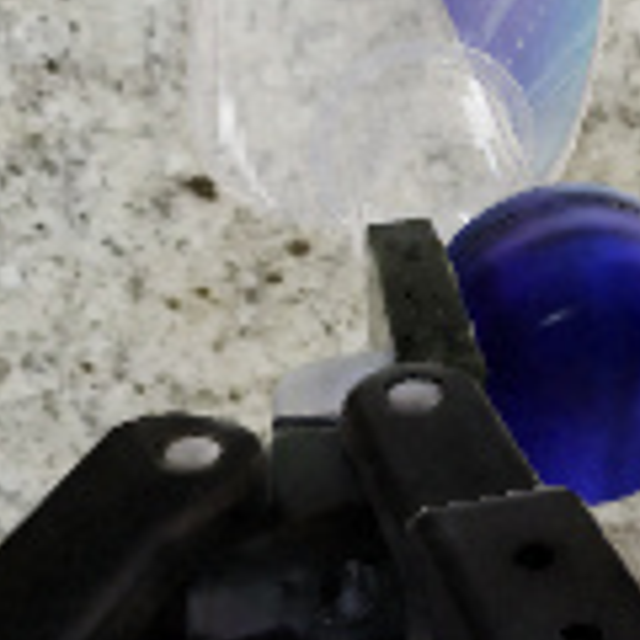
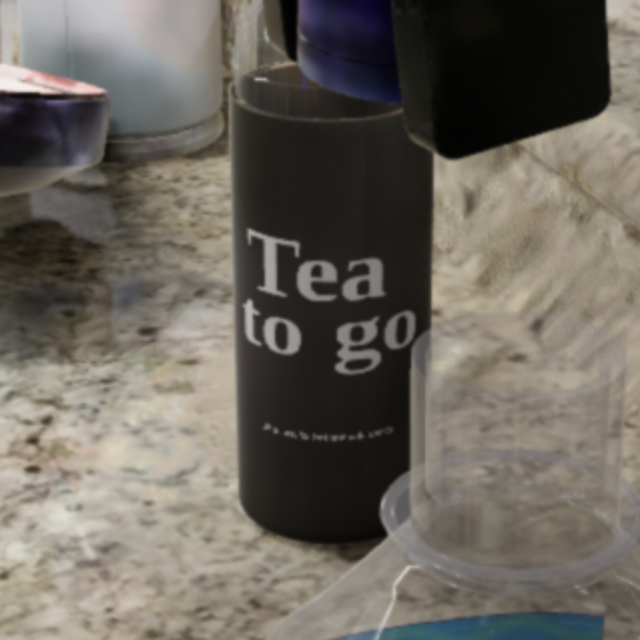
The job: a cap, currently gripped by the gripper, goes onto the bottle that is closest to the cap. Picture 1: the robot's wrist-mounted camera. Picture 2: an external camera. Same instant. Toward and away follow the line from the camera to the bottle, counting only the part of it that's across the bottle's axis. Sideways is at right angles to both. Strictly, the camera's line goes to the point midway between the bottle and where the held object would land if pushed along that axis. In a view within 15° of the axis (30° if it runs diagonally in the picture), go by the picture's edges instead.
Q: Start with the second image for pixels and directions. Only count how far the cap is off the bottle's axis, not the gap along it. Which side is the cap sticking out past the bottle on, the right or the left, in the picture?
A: left
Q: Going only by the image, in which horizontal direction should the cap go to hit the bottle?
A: Rightward
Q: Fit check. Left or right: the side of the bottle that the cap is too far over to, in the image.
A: Left
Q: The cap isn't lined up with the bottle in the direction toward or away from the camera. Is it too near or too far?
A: Too far
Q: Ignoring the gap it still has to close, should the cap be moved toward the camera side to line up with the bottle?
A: Yes
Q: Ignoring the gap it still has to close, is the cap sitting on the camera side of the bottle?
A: No
